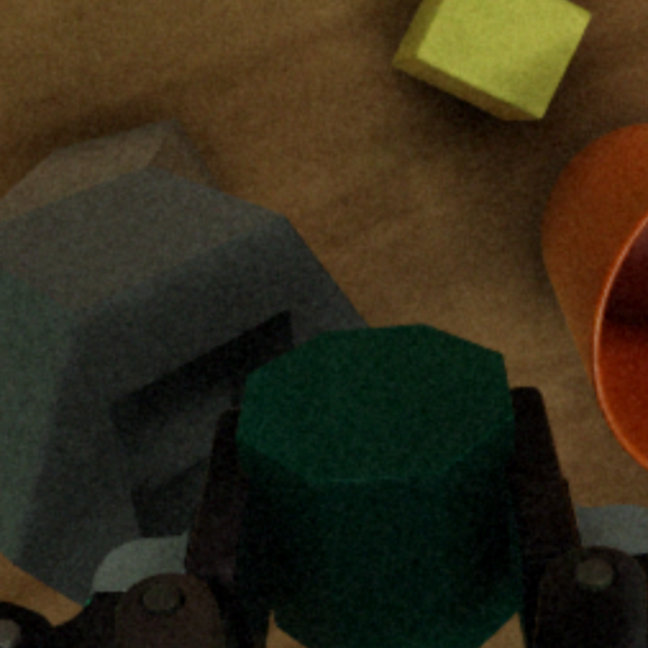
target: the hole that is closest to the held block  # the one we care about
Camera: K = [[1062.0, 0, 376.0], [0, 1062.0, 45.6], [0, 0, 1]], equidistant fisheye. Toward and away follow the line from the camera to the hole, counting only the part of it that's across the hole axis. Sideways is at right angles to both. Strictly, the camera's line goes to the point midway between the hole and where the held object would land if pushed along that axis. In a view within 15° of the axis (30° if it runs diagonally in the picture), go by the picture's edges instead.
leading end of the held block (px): (302, 450)
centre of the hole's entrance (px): (220, 448)
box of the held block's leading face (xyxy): [238, 325, 356, 566]
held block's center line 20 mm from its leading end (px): (394, 501)
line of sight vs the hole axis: 48°
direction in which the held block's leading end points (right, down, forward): [-0.71, -0.12, 0.69]

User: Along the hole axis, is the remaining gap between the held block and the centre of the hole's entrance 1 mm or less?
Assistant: no
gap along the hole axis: 22 mm
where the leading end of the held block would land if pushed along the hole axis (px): (212, 400)
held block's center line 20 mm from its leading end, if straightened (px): (397, 501)

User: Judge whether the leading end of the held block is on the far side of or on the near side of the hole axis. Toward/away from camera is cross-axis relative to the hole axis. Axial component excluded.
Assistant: near side

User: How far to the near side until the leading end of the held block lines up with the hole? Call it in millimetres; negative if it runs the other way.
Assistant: -8

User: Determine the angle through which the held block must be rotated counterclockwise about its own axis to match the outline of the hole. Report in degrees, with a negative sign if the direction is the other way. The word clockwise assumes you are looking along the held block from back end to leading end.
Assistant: -1

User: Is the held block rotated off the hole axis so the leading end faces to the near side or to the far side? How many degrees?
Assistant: far side, 2°
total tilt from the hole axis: 2°
